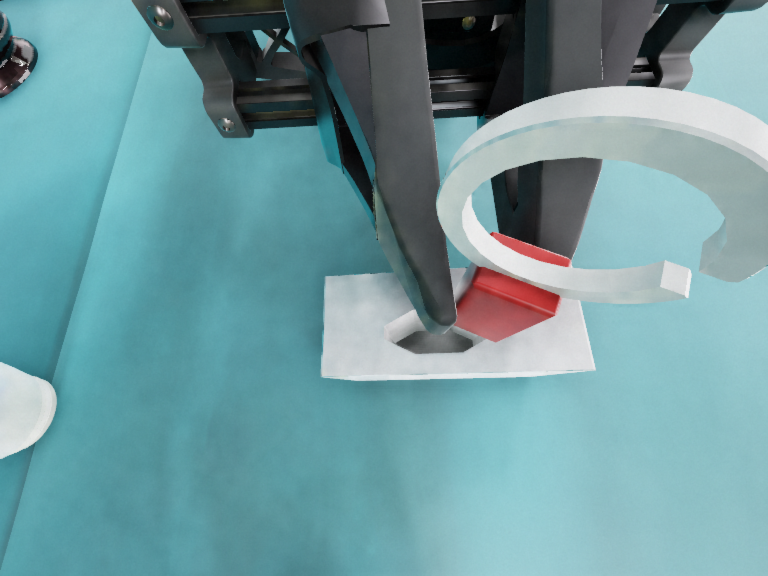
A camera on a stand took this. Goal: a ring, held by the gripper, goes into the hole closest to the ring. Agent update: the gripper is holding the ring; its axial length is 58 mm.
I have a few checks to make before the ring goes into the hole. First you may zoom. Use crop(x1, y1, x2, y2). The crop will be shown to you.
crop(290, 50, 680, 440)
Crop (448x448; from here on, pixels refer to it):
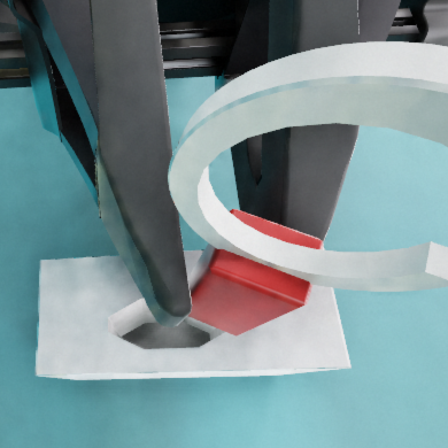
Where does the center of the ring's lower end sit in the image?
(215, 301)
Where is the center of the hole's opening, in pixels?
(169, 322)
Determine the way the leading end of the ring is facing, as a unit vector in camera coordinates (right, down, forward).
[0.03, 0.31, 0.95]
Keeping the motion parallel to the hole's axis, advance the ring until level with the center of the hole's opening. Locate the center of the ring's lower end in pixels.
(209, 309)
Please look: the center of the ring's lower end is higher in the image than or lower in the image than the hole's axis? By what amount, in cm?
Higher, 0.28 cm
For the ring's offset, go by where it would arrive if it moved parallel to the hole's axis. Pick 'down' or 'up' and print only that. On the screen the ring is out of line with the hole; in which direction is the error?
up
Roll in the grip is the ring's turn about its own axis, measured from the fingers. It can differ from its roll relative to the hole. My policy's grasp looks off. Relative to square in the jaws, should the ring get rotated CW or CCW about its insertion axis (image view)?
CCW
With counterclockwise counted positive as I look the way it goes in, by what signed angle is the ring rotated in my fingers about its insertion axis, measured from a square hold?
-26°
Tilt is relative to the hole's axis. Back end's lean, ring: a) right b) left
a
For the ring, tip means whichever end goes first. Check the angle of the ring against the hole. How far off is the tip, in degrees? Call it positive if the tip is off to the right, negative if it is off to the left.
-5°
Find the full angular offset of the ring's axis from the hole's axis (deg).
5°
